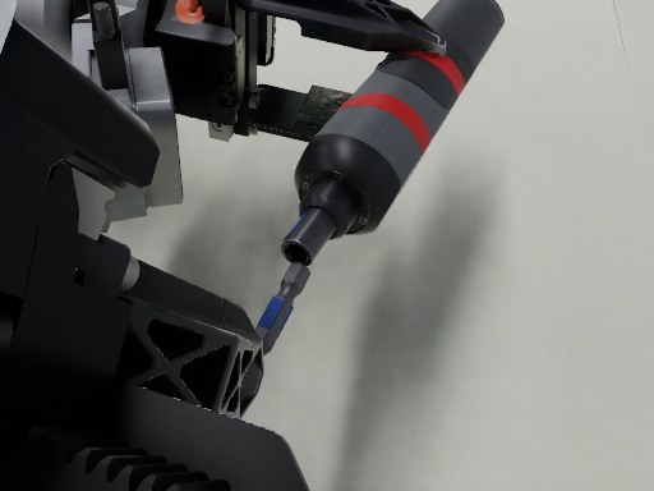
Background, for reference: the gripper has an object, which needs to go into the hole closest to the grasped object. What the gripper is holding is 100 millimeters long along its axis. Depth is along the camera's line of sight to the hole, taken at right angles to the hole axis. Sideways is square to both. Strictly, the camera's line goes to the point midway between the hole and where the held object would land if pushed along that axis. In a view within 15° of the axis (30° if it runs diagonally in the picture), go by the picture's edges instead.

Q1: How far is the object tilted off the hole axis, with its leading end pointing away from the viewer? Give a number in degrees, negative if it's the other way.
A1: -8
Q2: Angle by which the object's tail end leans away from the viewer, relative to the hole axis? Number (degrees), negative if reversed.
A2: 8
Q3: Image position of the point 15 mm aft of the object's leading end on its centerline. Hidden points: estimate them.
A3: (278, 311)
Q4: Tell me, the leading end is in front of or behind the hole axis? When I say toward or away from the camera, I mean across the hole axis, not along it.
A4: Behind
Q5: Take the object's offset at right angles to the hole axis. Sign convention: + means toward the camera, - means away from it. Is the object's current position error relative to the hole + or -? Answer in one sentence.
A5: The error is -.
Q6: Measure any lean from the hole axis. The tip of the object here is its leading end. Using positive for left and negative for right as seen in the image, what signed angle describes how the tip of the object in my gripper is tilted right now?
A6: 7°
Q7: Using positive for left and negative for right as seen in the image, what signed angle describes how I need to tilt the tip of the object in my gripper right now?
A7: -7°
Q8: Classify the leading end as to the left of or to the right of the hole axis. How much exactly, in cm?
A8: Right, 0.36 cm
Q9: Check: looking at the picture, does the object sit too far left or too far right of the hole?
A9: Too far right
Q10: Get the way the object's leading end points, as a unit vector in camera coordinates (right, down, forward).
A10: [0.39, -0.75, 0.53]
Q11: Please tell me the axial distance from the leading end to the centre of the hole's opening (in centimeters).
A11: 0.05 cm
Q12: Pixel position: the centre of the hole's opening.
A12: (296, 253)
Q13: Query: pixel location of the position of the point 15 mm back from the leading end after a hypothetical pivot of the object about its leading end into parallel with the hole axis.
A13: (275, 304)
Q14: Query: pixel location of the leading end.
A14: (301, 268)
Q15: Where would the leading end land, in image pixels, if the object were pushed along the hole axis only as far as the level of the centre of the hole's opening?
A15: (302, 267)
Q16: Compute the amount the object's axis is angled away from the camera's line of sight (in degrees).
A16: 61 degrees
